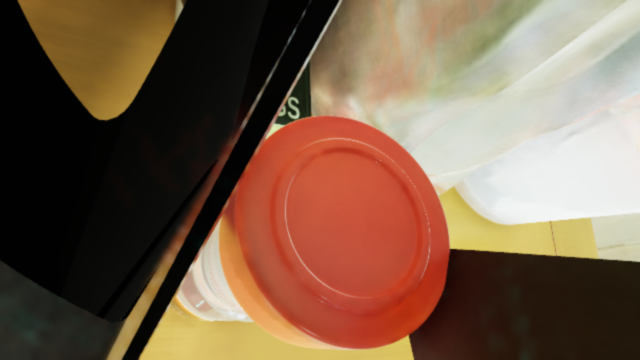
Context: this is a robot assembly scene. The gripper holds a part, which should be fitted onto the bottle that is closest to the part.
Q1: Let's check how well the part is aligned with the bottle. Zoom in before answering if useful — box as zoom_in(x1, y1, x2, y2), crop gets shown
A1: zoom_in(140, 10, 490, 360)
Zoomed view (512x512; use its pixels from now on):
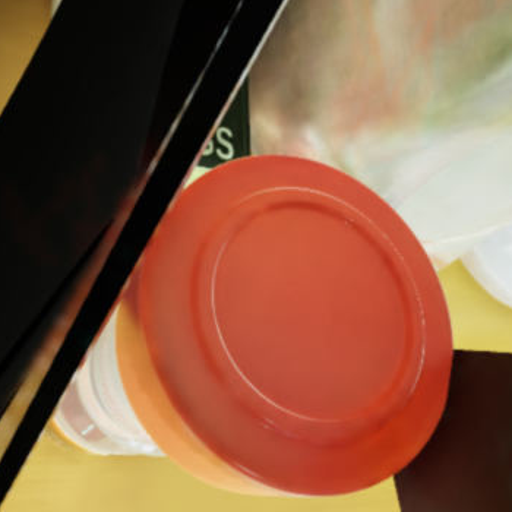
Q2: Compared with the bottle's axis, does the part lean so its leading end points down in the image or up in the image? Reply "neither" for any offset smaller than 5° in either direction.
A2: down
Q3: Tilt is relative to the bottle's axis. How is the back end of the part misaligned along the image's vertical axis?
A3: Tilted up
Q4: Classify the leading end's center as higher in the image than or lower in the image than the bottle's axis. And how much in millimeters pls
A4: lower, 1 mm
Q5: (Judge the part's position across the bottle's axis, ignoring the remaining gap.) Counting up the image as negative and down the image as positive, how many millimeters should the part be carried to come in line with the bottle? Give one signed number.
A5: -1 mm
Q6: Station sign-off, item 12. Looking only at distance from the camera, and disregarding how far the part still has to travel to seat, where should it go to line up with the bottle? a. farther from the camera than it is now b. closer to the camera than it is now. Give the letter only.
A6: a
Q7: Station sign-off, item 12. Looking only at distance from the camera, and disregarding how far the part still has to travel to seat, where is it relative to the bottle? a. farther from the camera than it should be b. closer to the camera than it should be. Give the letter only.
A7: b
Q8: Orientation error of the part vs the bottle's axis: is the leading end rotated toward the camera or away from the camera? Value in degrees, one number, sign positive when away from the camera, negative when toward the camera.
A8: 1
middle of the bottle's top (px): (197, 354)
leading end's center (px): (258, 340)
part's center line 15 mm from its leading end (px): (298, 317)
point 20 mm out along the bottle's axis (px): (231, 344)
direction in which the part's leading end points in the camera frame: [-0.42, 0.37, 0.83]
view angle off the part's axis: 29°
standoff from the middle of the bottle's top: 50 mm
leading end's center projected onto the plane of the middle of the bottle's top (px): (163, 367)
